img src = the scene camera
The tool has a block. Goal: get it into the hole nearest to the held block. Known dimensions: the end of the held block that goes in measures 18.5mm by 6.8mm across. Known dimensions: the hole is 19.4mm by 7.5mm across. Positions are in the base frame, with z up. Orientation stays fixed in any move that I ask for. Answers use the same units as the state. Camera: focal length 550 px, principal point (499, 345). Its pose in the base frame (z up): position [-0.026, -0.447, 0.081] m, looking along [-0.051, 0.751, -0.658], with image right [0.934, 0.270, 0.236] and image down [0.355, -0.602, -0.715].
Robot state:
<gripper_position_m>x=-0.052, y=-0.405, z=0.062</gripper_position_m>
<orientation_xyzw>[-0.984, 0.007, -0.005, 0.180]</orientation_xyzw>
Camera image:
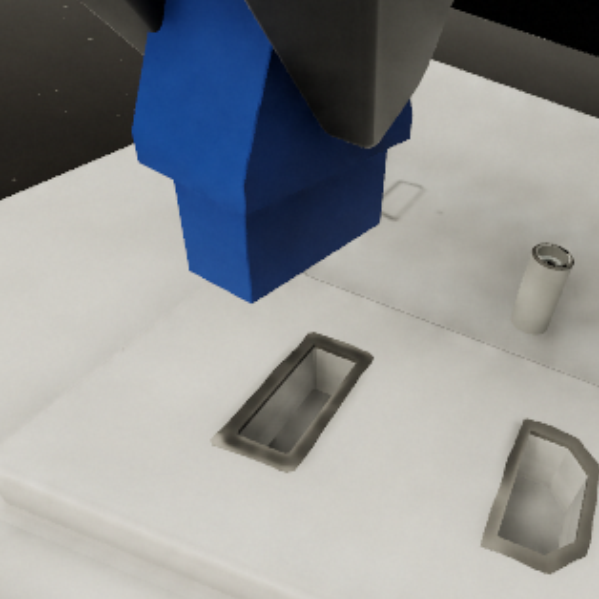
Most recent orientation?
[-0.984, 0.007, -0.005, 0.180]
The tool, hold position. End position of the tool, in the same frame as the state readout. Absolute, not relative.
x=-0.052, y=-0.405, z=0.062
